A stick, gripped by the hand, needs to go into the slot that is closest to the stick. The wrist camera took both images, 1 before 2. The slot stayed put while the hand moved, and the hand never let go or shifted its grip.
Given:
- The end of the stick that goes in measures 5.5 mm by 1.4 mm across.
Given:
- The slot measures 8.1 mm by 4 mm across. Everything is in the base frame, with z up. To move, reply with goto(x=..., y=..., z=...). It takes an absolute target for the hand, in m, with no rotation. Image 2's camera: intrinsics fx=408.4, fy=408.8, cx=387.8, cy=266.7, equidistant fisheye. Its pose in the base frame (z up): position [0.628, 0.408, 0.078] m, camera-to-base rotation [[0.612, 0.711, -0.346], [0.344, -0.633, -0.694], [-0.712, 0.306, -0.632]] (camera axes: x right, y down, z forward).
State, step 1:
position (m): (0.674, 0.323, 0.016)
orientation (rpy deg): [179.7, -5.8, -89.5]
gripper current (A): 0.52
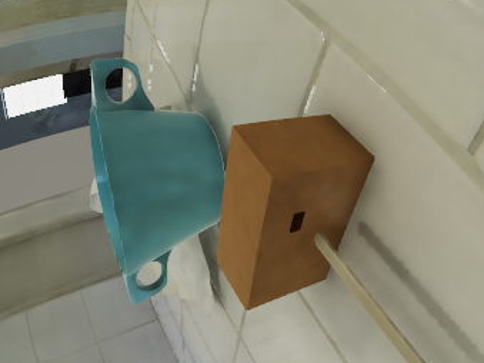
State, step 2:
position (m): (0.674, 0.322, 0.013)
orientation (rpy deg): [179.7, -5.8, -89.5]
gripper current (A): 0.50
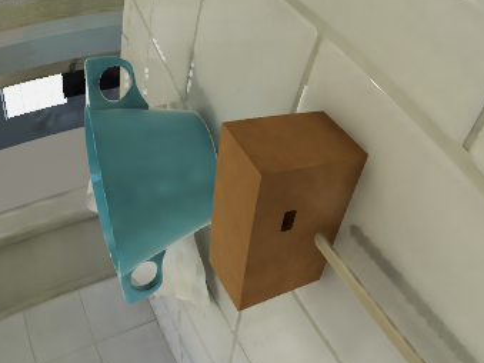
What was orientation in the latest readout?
[179.7, -5.8, -89.5]
